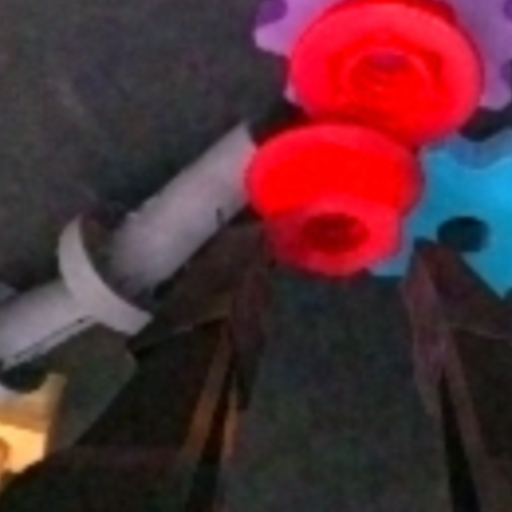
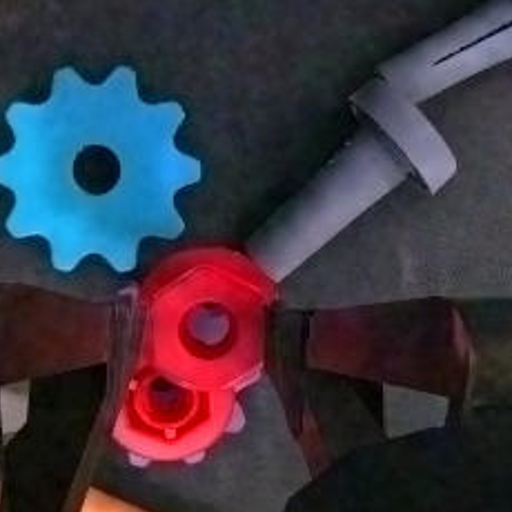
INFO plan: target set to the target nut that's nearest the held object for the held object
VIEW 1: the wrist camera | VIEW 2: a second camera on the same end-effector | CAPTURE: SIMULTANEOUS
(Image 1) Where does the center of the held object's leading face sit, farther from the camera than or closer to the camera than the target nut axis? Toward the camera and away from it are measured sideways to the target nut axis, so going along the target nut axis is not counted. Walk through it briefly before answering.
Image 1: leading end at (334, 180), target nut at (385, 82)
Image 2: leading end at (207, 319), target nut at (167, 400)
Let g be the gap along the axis, d the offset away from image 1's camera, and s the offset to the right in image 1
s ≈ -7.0 mm
In image 1 it looks 19.6 mm out along the axis: 0.67 g + 0.74 d + 0.02 s = 19.6
In image 2 it looks -17.2 mm out along the axis: 0.37 g - 0.9 d - 0.22 s = -17.2
Solving: g = 4.4 mm, d = 22.7 mm
=> farther

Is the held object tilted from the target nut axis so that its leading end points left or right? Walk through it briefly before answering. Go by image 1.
Leading end at (334, 180)
10 mm back along its center line: (334, 222)
If it were straight, that would be at (328, 220)
The difference has a component of 6.1 px right
At about 5.41 px/mm, that's 6.1 / 5.41 = 1.1 mm
Its back end leans asin(1.1 / 10) = 6° that way, so its leading end points left
=> left

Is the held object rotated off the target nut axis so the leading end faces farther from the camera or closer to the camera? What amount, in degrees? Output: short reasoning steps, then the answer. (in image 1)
If it were straight, the held object would be seen about 48° from end-on
It's seen about 51° from end-on
Its back end leans 51 - 48 = 3° farther from the camera, so its leading end points closer to the camera
=> closer, 3°

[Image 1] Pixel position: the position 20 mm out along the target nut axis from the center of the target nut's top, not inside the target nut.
(376, 164)

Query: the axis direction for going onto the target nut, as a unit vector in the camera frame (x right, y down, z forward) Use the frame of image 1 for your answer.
[0.12, -0.72, 0.68]

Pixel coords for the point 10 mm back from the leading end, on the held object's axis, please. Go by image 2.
(207, 328)

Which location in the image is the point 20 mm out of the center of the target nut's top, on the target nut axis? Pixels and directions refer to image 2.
(172, 433)

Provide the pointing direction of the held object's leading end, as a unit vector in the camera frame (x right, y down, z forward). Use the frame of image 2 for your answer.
[0.04, -0.10, 0.99]

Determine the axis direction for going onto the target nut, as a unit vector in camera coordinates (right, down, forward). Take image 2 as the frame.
[-0.07, -0.16, 0.98]

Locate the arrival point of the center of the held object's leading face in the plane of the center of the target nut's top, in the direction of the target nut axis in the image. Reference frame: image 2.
(205, 315)

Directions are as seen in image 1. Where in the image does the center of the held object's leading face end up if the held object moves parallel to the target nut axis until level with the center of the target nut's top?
(337, 163)
